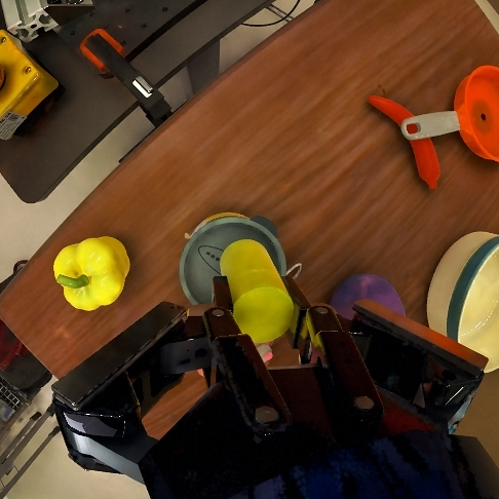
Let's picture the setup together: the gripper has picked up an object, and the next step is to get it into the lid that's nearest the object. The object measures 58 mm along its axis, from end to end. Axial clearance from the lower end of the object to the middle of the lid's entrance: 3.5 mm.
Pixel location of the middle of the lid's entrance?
(233, 271)
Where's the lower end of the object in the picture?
(244, 262)
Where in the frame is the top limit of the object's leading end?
(246, 239)
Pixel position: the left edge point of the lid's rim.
(184, 271)
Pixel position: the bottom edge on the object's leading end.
(243, 284)
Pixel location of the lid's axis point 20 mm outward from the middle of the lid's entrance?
(235, 281)
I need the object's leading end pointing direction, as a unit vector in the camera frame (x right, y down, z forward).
[0.00, -0.36, 0.93]
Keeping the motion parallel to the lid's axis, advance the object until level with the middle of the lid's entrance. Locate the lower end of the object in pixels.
(244, 261)
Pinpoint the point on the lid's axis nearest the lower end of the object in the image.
(233, 273)
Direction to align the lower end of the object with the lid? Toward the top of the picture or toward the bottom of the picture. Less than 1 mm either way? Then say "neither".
Down
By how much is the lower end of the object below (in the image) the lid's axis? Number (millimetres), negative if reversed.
-6.6
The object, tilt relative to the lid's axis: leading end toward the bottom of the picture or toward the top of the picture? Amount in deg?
11° up
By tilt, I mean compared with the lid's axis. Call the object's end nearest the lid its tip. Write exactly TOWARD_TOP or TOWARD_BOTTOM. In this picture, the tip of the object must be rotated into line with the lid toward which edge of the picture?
TOWARD_BOTTOM
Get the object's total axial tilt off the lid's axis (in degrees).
11
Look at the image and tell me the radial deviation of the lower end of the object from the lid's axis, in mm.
9.2
